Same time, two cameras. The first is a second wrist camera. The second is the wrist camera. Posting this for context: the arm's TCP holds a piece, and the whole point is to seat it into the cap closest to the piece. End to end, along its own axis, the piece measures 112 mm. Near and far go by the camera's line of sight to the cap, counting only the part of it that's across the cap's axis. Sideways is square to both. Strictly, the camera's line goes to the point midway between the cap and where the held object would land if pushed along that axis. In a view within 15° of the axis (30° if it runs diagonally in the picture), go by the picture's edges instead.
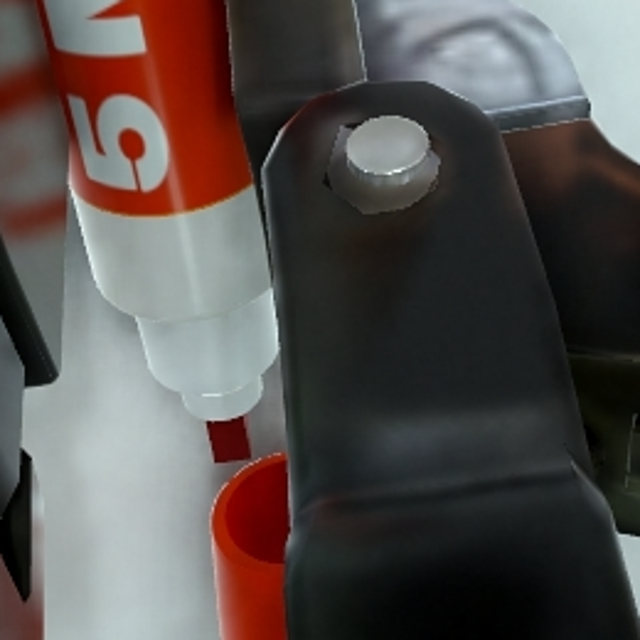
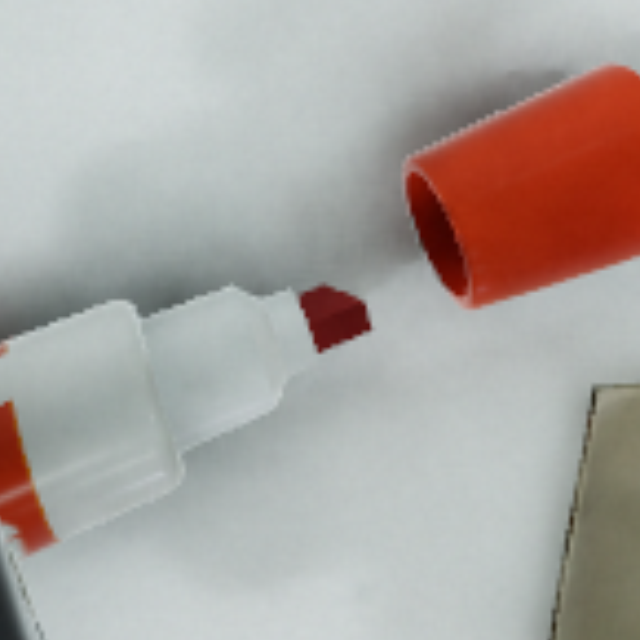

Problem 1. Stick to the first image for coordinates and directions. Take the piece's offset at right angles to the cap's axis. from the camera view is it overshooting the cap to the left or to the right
to the left
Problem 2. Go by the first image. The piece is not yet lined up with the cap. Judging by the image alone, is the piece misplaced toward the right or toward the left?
Toward the left
